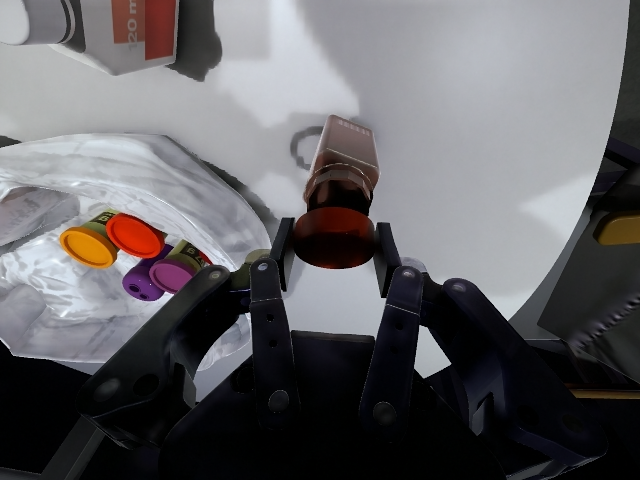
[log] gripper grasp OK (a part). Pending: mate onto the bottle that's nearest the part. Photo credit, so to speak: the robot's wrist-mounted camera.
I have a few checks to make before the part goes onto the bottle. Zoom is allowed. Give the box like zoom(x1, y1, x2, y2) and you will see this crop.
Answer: zoom(310, 120, 450, 260)
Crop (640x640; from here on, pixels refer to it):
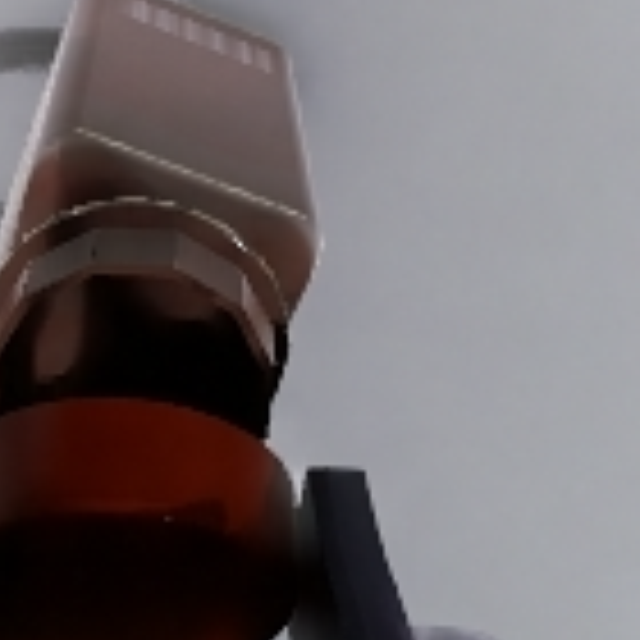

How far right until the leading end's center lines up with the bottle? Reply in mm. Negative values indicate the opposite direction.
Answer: 0.6

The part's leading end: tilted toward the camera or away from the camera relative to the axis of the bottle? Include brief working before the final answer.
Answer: If it were straight, the part would be seen about 37° from end-on
It's seen about 57° from end-on
Its rear end leans 57 - 37 = 20° away from the camera, so its leading end points toward the camera
Answer: toward

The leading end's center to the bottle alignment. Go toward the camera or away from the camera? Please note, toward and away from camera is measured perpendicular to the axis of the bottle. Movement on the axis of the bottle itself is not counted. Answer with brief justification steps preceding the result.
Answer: Leading end at (113, 504), bottle at (127, 398)
Gap along the axis ≈ 15.2 mm
Pushed straight on, it lands at (119, 435)
Its miss has a component of 37.7 px away from the camera
Scale that way ≈ 6.5 px/mm
Offset = 37.7 / 6.5 = 5.8 mm
Answer: toward
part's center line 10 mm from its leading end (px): (109, 576)
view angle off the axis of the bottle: 32 deg
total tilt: 21 deg
